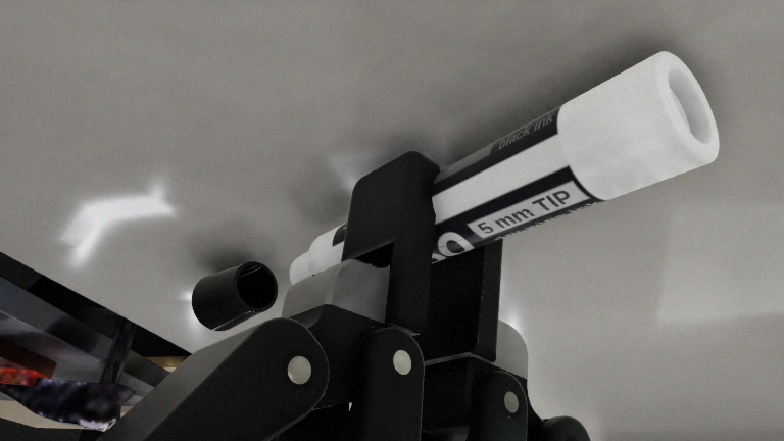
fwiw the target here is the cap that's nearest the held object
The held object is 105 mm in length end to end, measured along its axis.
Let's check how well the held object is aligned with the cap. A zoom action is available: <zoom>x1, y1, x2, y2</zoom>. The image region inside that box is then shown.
<zoom>210, 200, 380, 370</zoom>
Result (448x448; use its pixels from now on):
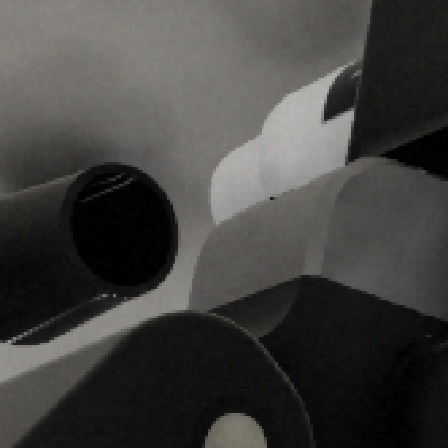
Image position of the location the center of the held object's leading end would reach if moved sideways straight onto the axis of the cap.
(253, 175)
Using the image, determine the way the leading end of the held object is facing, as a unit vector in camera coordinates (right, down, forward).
[-0.65, 0.31, 0.70]
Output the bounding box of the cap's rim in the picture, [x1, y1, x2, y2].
[70, 172, 171, 286]
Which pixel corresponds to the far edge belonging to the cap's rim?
(167, 211)
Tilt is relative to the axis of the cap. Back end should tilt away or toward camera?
away
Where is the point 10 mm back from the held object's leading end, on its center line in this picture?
(315, 178)
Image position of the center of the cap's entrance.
(122, 228)
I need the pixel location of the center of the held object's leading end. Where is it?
(259, 203)
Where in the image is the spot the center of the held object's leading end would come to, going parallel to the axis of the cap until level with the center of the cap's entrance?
(128, 254)
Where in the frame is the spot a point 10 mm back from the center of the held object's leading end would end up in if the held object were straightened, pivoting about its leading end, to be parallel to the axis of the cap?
(321, 179)
